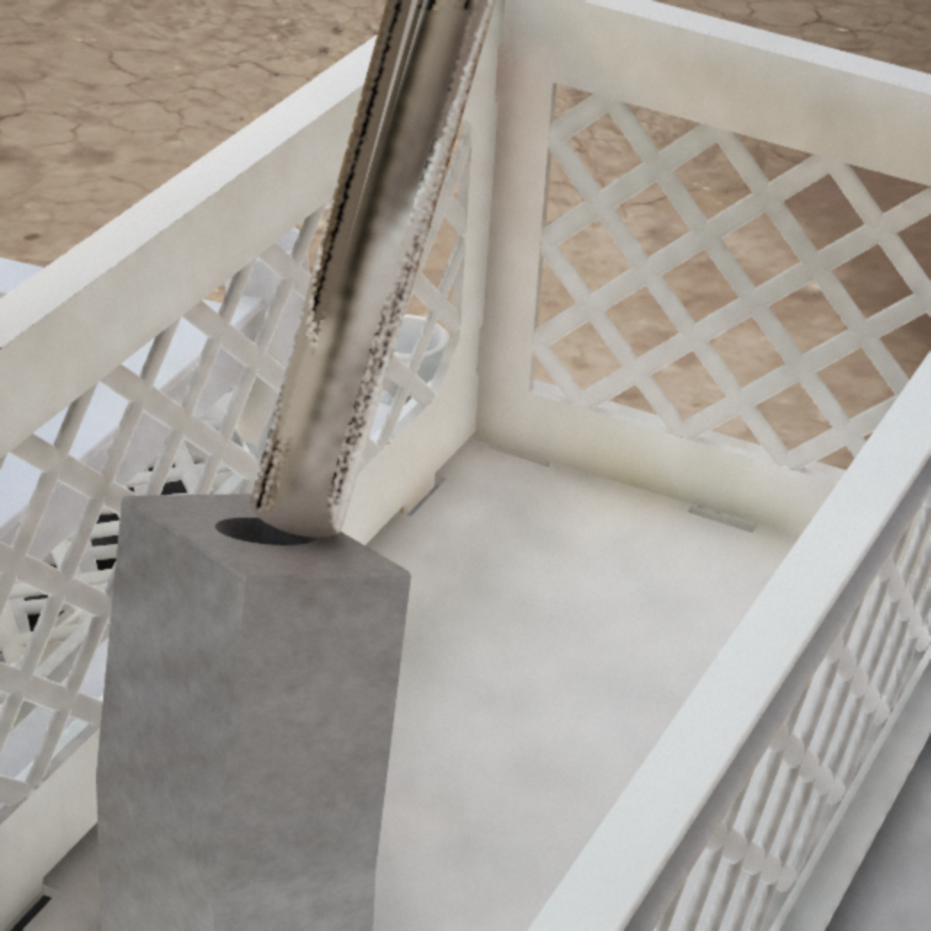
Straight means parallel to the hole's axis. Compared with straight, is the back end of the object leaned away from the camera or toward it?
Toward the camera
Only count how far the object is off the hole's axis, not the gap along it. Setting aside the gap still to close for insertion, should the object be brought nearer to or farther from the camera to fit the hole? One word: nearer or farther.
nearer
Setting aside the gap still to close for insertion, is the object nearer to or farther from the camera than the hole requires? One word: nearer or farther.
farther
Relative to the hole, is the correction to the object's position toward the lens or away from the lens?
Toward the lens
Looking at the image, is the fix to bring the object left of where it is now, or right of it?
The fix is to bring it left.
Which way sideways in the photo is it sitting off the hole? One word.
right
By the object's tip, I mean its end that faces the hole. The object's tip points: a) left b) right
a
